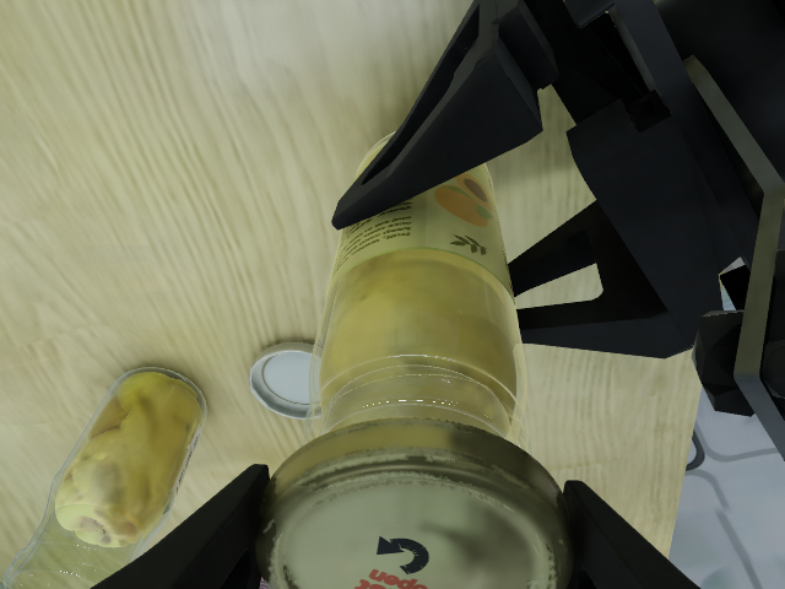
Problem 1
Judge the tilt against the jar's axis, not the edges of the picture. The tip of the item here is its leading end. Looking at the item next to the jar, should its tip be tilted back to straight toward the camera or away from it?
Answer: Its tip should be tilted back toward the camera.
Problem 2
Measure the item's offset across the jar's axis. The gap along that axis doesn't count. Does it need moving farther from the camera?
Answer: Yes.
